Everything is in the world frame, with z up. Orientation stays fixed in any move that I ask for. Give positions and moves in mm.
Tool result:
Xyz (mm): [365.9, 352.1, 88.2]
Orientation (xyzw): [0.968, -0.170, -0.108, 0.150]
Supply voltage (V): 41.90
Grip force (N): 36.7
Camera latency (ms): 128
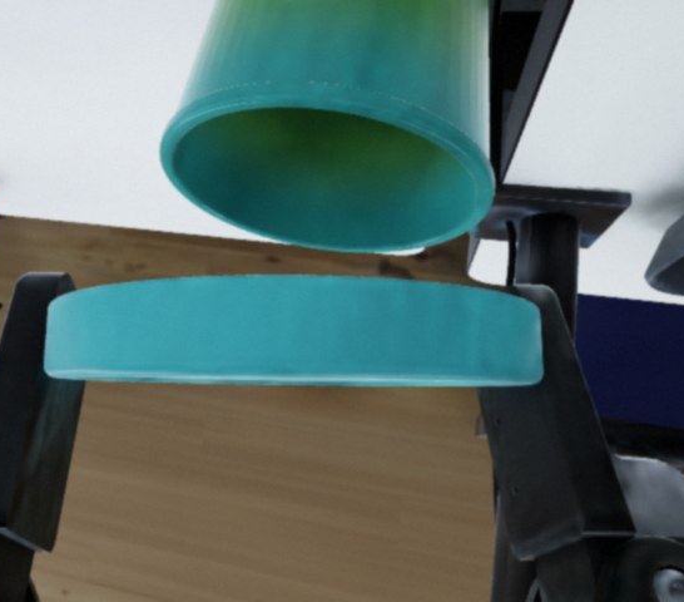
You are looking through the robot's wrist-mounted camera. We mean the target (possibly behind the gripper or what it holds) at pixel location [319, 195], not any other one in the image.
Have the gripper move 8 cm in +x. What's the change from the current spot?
[80.0, 0.0, 0.0]
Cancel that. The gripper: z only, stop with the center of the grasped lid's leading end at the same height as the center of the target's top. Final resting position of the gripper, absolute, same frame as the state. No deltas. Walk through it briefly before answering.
Now at [365.9, 352.1, 88.2]
Move by [0.0, 0.0, -30.8]
x: 365.9 + 0.0 = 365.9
y: 352.1 + 0.0 = 352.1
z: 88.2 - 30.8 = 57.4
Answer: [365.9, 352.1, 57.4]
